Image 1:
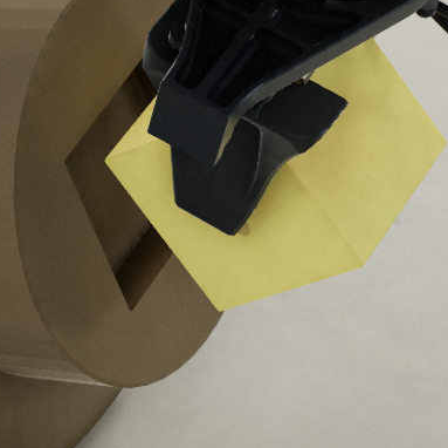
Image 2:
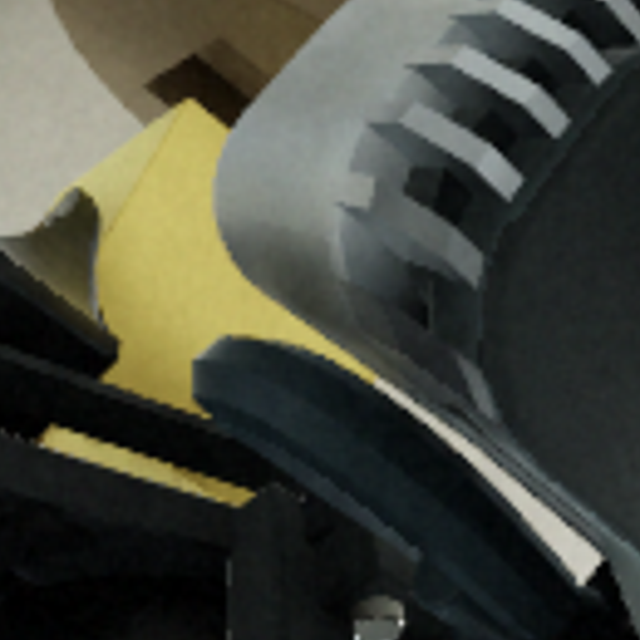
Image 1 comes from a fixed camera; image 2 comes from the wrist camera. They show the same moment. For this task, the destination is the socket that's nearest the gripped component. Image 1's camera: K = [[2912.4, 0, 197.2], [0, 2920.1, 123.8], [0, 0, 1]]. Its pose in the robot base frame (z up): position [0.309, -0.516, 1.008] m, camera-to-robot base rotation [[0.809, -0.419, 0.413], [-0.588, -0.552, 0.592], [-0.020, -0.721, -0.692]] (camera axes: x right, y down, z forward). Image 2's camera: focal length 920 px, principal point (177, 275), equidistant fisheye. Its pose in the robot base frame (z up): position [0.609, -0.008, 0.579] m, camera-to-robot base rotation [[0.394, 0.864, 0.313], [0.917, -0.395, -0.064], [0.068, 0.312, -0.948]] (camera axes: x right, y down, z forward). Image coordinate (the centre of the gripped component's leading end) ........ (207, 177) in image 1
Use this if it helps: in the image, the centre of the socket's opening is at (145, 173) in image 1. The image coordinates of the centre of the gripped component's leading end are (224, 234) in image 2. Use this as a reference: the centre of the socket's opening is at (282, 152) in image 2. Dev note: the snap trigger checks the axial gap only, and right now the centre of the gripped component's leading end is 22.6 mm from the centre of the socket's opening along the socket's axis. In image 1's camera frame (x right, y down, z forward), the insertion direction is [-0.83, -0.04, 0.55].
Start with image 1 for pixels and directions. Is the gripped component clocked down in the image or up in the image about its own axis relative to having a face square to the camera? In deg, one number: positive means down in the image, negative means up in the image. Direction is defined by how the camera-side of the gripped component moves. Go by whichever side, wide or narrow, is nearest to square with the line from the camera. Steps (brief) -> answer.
Across its leading end, its midline runs from (150, 101) to (262, 251)
Square to the camera, that would run from (173, 85) to (241, 268)
So it's rolled about 23° down in the image
Answer: 23
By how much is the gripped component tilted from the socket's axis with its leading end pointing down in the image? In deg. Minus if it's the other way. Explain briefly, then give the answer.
Leading end at (207, 177)
50 mm back along its center line: (324, 133)
If it were straight, that would be at (350, 185)
The difference has a component of 50.6 px up in the image
At about 3.45 px/mm, that's 50.6 / 3.45 = 14.7 mm
Its back end leans asin(14.7 / 50) = 17° that way, so its leading end points down in the image
Answer: 17
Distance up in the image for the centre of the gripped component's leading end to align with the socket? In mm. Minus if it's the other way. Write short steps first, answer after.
Leading end at (207, 177), socket at (145, 173)
Gap along the axis ≈ 22.6 mm
Pushed straight in, it lands at (145, 173)
Its miss has a component of 0.0 px down in the image
Scale that way ≈ 3.28 px/mm
Offset = 0.0 / 3.28 = 0.0 mm
Answer: 0.0
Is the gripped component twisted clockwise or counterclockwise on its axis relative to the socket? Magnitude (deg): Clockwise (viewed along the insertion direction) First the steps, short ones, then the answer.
Across its leading end, its midline runs from (150, 101) to (262, 251)
Matched to the socket, that would run from (148, 104) to (265, 248)
So it's rolled about 3° clockwise
Answer: Clockwise, 3 degrees
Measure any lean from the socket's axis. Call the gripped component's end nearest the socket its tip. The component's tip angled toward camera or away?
away
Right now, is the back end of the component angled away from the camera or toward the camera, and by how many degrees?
Toward the camera, 13 degrees
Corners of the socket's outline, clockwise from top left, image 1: (159, 34), (221, 184), (130, 312), (63, 160)
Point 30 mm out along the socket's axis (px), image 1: (227, 178)
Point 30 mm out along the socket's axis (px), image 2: (204, 261)
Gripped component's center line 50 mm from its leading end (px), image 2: (124, 433)
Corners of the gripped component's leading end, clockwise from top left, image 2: (59, 191), (189, 94), (413, 284), (249, 334)
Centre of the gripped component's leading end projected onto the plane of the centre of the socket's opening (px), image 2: (282, 153)
